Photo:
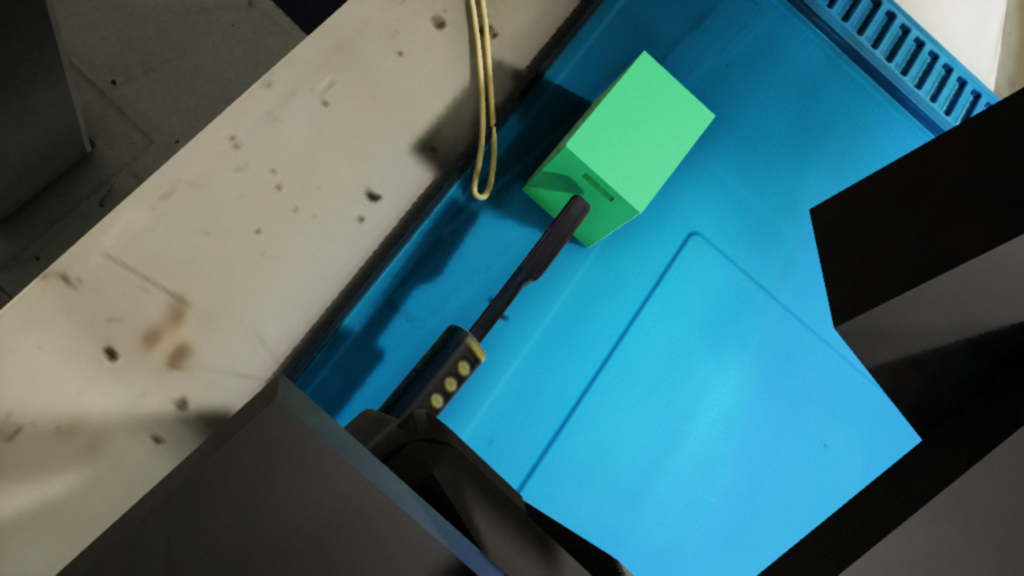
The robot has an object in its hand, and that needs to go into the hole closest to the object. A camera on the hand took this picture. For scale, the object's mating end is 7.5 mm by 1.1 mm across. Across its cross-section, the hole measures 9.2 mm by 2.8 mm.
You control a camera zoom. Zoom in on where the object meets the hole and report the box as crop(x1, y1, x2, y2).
crop(480, 150, 620, 290)
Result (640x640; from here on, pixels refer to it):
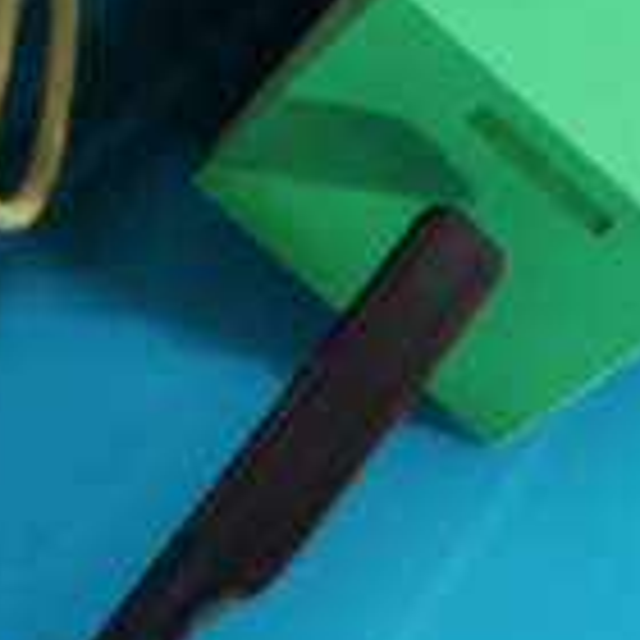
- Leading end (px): (481, 225)
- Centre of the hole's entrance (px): (541, 171)
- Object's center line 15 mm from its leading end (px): (310, 433)
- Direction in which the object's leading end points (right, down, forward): [0.60, -0.73, 0.33]
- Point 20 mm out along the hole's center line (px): (322, 446)
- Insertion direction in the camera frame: [0.58, -0.72, 0.37]
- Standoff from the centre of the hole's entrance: 4 mm
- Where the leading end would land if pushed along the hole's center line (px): (518, 179)
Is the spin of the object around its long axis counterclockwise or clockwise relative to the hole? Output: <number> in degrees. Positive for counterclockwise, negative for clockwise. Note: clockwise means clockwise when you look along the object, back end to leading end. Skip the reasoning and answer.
-31
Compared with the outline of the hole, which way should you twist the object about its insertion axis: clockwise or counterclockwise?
Twist it counterclockwise.
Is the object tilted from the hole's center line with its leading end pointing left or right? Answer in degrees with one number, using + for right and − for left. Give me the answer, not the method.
1
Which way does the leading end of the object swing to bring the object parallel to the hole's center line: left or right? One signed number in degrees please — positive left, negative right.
1
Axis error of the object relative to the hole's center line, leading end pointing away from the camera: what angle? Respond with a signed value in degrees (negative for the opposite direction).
-3
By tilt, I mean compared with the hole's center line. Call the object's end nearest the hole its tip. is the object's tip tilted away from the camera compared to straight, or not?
no
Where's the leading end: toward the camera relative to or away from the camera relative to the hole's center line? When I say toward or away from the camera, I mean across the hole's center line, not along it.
Away
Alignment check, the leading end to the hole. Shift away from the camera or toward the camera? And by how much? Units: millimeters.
Toward, 2 mm
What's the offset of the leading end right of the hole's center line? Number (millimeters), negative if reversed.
-1
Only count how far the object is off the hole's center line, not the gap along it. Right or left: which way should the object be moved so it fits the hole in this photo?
right
